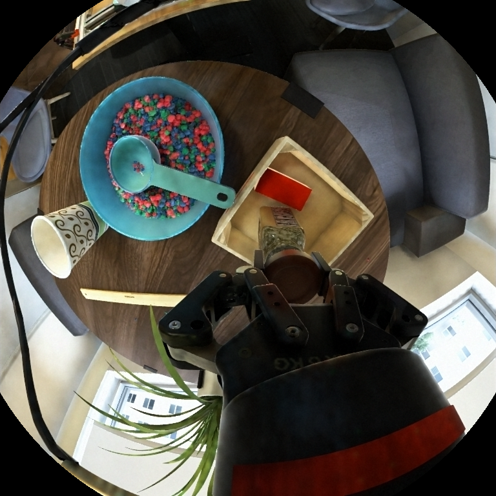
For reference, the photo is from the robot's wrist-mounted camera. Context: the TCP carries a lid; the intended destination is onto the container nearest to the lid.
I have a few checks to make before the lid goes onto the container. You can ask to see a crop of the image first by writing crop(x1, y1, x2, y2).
crop(240, 210, 340, 310)
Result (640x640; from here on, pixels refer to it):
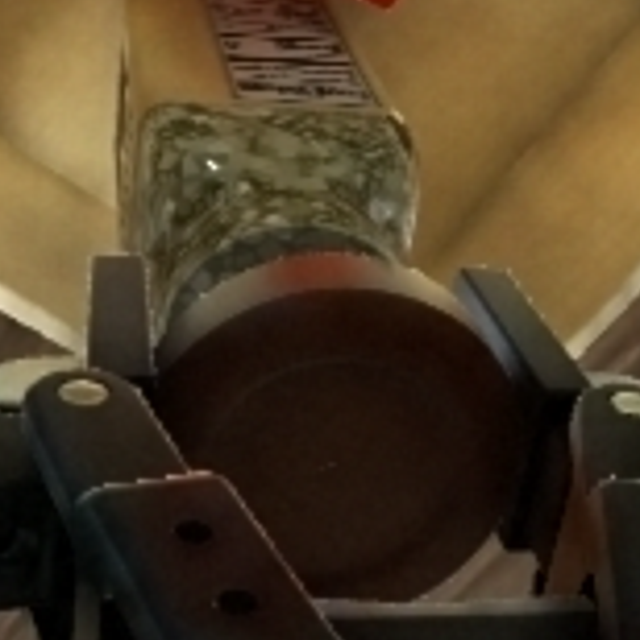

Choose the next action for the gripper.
Swing the lid's rear end 8 degrees farther from the camera, pivoting on its leading end. Move the lid 2.0 mm farther from the camera. Then push it straight on.

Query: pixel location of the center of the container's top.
[291, 341]

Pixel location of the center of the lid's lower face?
[318, 425]

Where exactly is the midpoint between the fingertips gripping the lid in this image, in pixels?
[291, 322]

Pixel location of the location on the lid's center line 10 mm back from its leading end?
[330, 469]

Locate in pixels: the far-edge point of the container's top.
[319, 445]

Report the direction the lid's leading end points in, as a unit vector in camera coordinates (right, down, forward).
[0.06, -0.36, 0.93]

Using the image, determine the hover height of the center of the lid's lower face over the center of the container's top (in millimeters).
21.7 mm

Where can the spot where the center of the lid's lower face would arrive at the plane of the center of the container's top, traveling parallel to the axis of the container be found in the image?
[291, 328]
